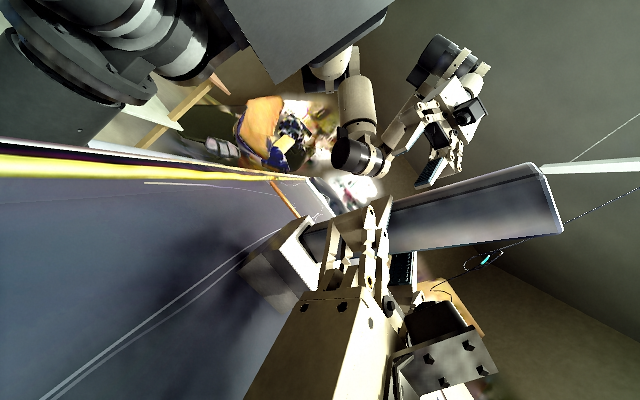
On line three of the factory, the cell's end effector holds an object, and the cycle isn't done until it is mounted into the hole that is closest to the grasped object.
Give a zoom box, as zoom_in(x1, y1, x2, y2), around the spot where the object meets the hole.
zoom_in(290, 160, 450, 320)
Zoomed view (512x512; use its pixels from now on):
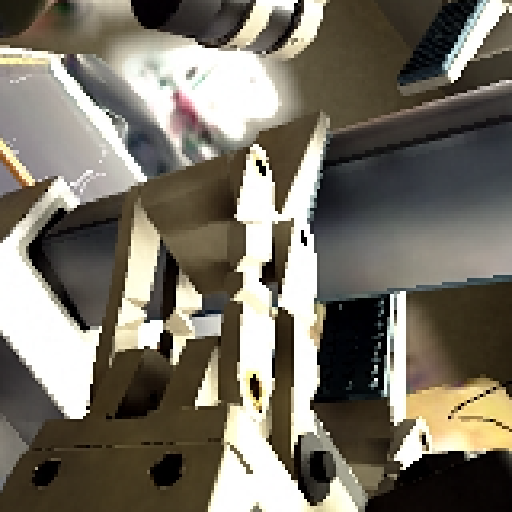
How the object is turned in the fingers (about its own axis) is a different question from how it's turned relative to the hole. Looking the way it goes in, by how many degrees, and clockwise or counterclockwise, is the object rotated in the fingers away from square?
It's rotated 7.3° clockwise away from square.
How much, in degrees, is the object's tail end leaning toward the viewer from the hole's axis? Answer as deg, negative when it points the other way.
-0.6
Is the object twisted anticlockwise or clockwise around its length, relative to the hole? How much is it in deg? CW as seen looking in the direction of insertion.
clockwise, 7.2°
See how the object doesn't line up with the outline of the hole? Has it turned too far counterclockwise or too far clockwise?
clockwise
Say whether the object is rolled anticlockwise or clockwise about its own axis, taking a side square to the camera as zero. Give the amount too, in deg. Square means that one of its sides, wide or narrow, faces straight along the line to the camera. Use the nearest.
anticlockwise, 26.1°
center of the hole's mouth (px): (73, 268)
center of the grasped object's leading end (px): (80, 266)
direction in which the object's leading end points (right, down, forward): [-0.72, 0.28, 0.64]
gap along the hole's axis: 0.16 cm
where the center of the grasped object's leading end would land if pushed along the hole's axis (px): (77, 267)
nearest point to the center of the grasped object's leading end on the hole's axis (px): (76, 268)
